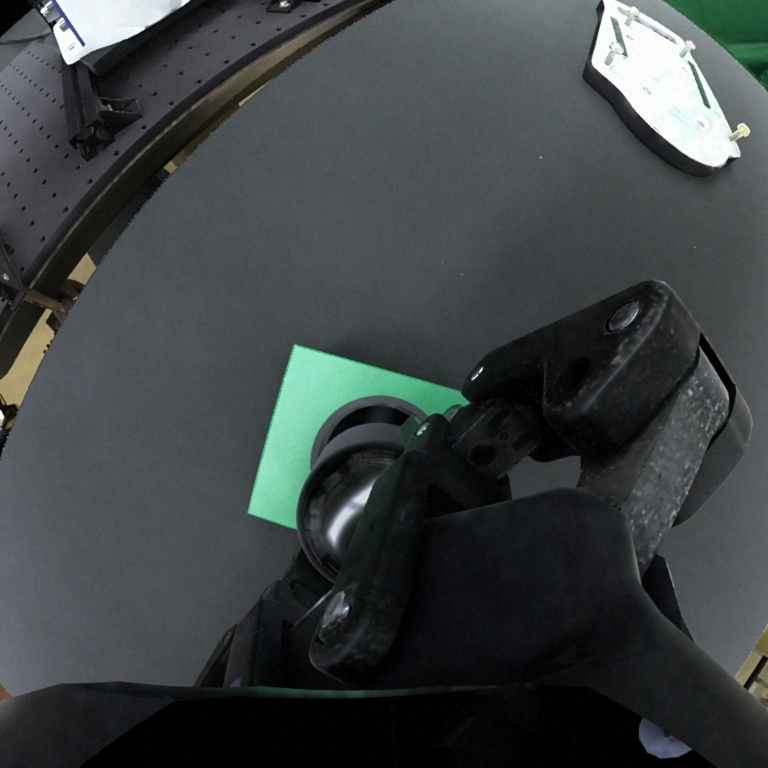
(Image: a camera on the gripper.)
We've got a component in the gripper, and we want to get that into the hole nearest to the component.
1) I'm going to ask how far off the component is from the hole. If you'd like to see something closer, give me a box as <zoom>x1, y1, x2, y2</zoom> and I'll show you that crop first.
<zoom>180, 360, 460, 640</zoom>
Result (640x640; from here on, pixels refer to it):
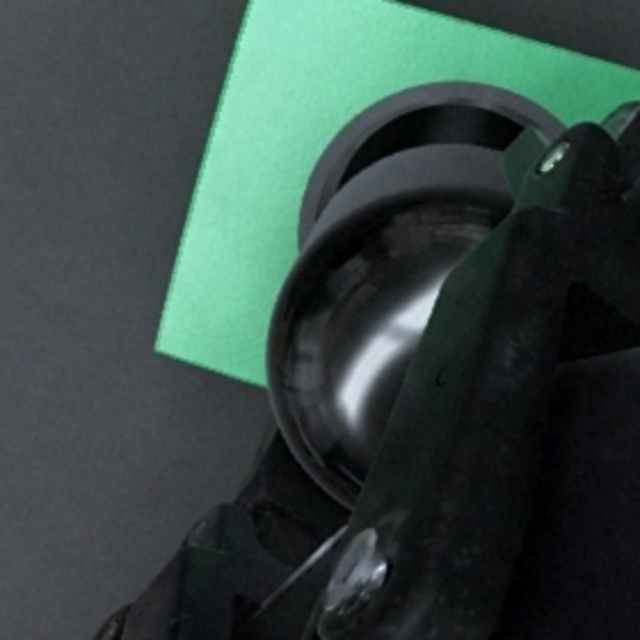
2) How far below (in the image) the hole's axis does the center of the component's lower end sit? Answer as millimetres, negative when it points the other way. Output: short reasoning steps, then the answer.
Leading end at [450, 290], hole at [455, 239]
Gap along the axis ≈ 10.9 mm
Pushed straight in, it lands at [449, 280]
Its miss has a component of 41.6 px down in the image
Scale that way ≈ 5.21 px/mm
Offset = 41.6 / 5.21 = 8.0 mm
Answer: 8.0
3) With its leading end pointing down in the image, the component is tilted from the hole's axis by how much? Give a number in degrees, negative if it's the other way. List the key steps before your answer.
Leading end at [450, 290]
10 mm back along its center line: [450, 308]
If it were straight, that would be at [451, 300]
The difference has a component of 8.5 px down in the image
At about 5.85 px/mm, that's 8.5 / 5.85 = 1.5 mm
Its tail end leans asin(1.5 / 10) = 9° that way, so its leading end points up in the image
Answer: -9
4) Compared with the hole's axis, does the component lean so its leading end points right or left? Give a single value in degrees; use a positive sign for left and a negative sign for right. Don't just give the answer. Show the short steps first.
Leading end at [450, 290]
10 mm back along its center line: [450, 308]
If it were straight, that would be at [451, 300]
The difference has a component of 0.8 px left
At about 6.03 px/mm, that's 0.8 / 6.03 = 0.1 mm
Its tail end leans asin(0.1 / 10) = 1° that way, so its leading end points right
Answer: -1
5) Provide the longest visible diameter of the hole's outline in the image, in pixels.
282
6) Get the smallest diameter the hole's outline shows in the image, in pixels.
276
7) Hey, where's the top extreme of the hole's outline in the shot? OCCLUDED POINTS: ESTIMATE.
[455, 97]
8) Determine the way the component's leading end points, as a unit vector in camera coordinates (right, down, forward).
[-0.02, -0.05, 1.00]
